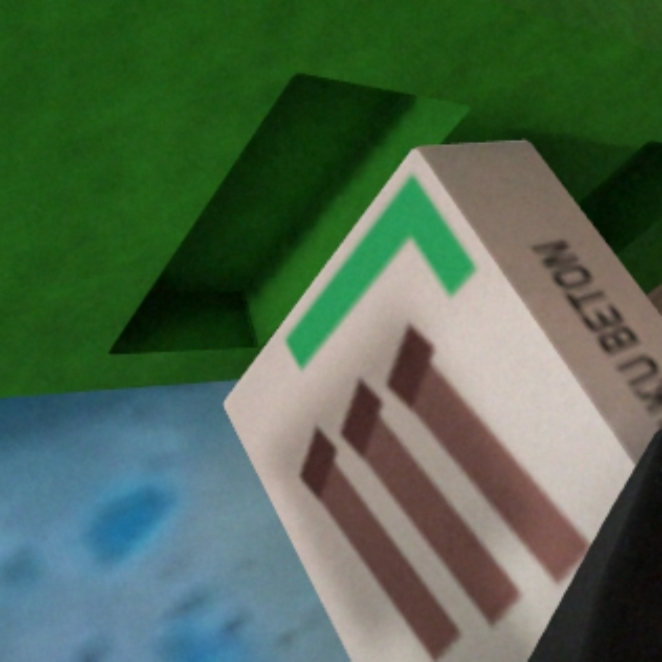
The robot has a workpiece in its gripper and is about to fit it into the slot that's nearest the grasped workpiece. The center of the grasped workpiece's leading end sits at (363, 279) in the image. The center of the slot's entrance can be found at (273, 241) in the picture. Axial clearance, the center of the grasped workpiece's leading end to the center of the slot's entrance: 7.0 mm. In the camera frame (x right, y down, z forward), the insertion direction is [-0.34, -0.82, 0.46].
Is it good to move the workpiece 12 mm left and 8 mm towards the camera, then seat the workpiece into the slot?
No. Tilt the workpiece's back end 11° left and 4° towards the camera, pivoting on its leading end. Then make that move, and slide it straight in.
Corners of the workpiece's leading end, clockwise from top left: (413, 142), (528, 136), (330, 369), (219, 403)
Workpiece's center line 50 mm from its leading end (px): (534, 560)
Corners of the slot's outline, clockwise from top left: (295, 72), (473, 106), (259, 347), (106, 354)
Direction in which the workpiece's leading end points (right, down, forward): [-0.52, -0.77, 0.36]
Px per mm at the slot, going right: 6.5
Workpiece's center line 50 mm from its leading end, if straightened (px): (472, 591)
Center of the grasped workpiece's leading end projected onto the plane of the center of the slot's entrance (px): (350, 243)
